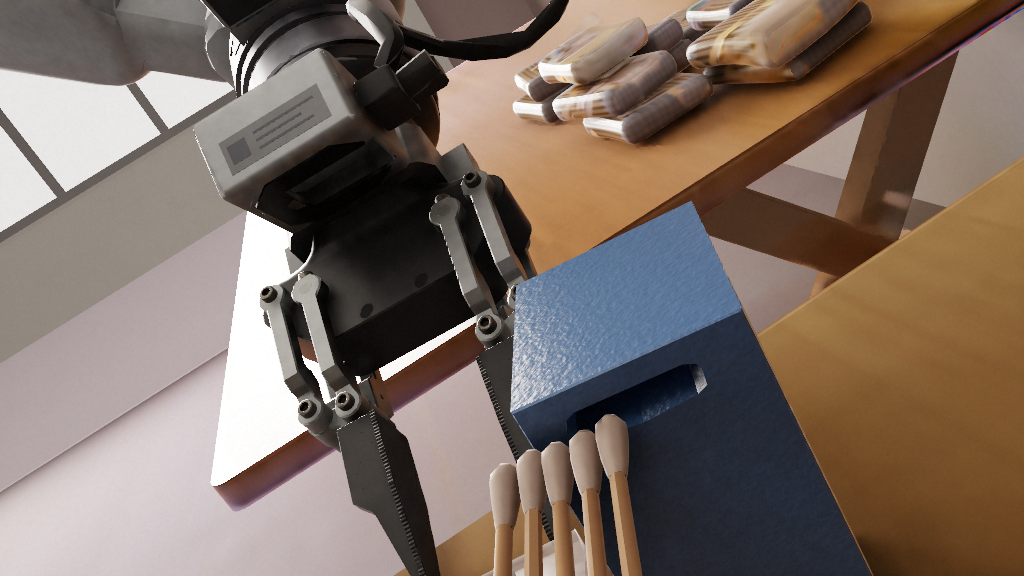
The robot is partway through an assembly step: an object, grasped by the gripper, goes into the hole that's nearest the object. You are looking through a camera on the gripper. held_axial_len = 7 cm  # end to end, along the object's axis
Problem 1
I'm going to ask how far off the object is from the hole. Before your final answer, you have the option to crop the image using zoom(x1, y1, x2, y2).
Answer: zoom(330, 136, 770, 576)
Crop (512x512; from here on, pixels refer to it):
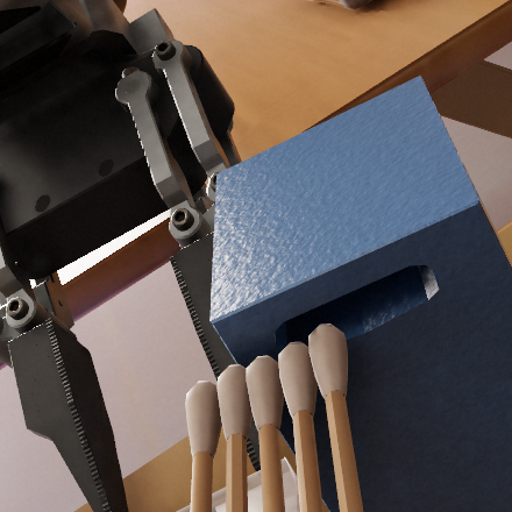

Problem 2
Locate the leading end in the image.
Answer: (267, 358)

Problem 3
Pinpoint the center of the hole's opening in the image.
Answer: (356, 313)

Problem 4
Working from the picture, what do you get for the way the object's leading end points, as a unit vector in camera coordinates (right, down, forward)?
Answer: [0.02, -0.41, 0.91]

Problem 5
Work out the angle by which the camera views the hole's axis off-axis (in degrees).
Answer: 32

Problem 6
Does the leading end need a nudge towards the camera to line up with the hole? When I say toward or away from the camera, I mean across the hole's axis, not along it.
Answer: yes

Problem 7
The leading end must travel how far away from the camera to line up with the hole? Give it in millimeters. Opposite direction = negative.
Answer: -3
